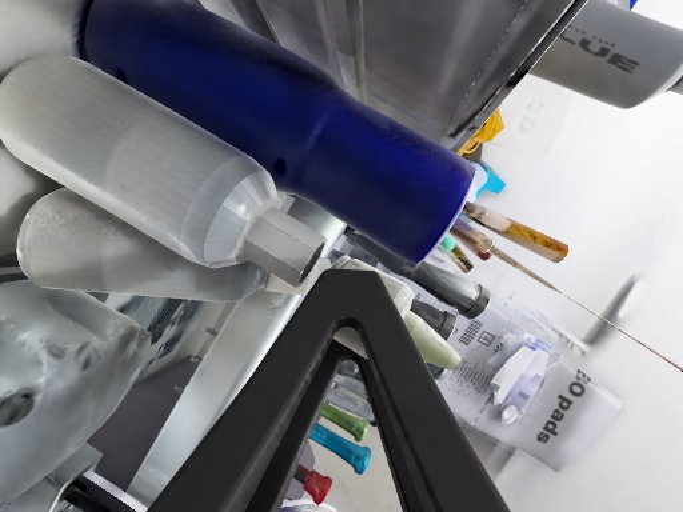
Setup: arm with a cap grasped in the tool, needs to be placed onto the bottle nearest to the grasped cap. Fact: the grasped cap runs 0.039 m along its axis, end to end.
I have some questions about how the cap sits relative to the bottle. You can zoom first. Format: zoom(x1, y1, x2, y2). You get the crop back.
zoom(200, 160, 450, 410)
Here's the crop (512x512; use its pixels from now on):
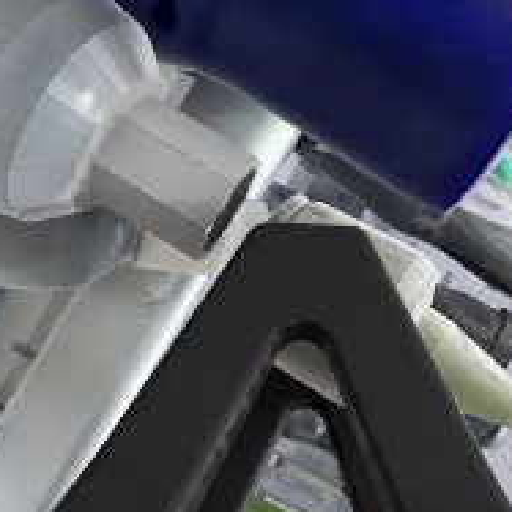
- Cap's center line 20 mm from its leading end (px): (393, 334)
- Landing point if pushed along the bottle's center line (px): (215, 233)
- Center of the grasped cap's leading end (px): (268, 264)
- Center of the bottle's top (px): (230, 210)
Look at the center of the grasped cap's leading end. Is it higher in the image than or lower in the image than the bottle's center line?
Lower
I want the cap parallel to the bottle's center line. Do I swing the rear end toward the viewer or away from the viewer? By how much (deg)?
Away, 15°
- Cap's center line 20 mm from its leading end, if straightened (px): (389, 337)
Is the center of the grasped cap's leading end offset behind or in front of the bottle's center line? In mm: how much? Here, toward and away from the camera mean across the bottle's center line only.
Can't tell exactly from this view: probably between 7 mm in front and 5 mm behind. I'd look again from closer, or from another side.
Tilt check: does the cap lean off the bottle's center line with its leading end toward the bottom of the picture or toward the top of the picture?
Down
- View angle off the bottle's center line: 82°
